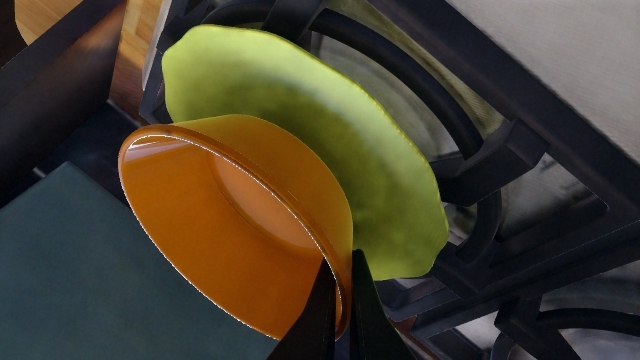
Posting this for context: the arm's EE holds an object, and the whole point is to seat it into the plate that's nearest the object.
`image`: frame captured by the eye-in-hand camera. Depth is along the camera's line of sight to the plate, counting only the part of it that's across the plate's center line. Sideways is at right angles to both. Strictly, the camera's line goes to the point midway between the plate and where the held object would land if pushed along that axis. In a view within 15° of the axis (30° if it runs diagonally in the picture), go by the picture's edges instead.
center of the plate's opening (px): (291, 167)
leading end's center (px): (279, 185)
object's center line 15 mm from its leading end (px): (250, 218)
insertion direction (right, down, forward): [0.52, -0.68, 0.51]
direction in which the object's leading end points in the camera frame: [0.54, -0.63, 0.56]
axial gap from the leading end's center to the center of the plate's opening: 5 mm
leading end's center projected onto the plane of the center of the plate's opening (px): (288, 174)
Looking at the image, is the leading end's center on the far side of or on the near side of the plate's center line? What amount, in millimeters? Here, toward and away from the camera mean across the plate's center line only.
far side, 4 mm
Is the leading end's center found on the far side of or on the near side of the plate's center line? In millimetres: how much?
far side, 4 mm
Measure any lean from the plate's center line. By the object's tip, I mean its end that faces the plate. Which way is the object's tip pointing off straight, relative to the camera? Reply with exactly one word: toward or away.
away
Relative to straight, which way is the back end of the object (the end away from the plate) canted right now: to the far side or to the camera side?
Camera side
